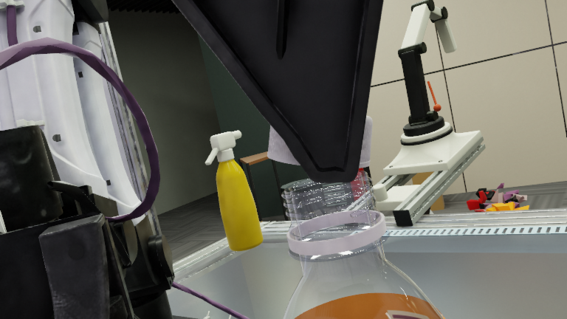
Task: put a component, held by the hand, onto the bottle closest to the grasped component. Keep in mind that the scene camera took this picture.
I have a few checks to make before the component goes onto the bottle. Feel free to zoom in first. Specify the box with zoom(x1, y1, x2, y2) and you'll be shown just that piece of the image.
zoom(240, 80, 390, 230)
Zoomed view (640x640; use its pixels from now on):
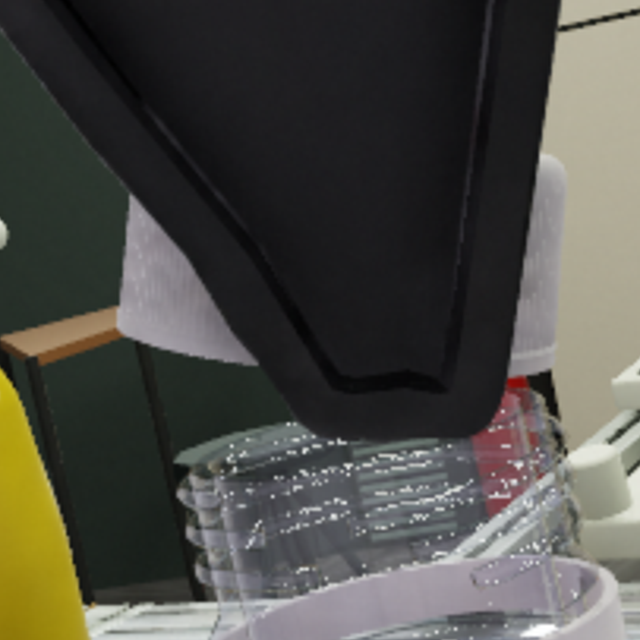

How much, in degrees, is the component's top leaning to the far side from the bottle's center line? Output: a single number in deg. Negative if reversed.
-1

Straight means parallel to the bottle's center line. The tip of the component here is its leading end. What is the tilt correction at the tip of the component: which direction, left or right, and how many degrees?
Right, 17°

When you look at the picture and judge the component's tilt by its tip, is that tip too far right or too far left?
The tip is too far left.

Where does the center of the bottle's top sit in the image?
(357, 433)

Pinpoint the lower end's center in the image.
(334, 342)

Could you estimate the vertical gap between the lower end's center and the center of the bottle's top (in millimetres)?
6.6 mm

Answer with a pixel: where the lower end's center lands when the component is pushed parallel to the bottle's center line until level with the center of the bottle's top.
(354, 433)
